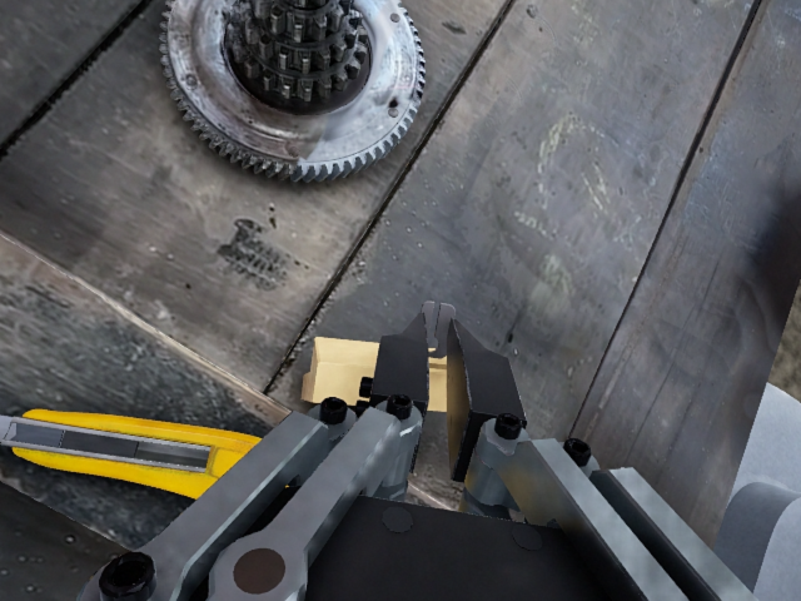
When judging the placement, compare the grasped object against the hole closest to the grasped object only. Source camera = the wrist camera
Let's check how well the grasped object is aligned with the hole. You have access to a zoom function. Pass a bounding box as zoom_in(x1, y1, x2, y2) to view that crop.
zoom_in(360, 270, 490, 400)
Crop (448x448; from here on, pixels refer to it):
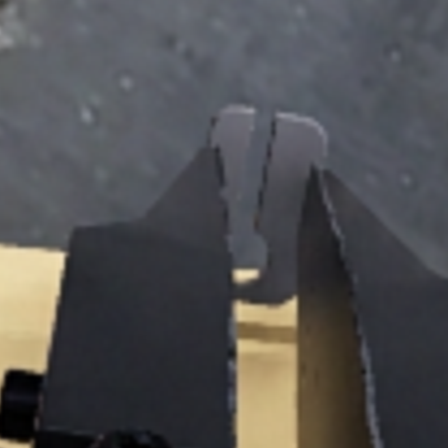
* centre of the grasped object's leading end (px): [237, 300]
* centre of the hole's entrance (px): [242, 330]
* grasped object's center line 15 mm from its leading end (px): [265, 153]
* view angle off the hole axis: 72°
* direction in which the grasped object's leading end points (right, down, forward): [-0.16, 0.95, 0.26]
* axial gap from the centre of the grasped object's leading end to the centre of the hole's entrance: 3.0 mm
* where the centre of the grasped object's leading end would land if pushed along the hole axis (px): [231, 329]

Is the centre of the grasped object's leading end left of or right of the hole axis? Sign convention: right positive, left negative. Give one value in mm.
-1.0

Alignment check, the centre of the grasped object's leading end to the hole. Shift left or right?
right

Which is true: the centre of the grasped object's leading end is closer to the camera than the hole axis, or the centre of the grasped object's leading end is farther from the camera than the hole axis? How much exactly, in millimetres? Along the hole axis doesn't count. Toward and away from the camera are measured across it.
closer, 0.2 mm

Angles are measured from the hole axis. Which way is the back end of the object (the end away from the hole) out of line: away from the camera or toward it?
Toward it

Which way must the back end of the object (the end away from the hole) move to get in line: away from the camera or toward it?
Away from the camera
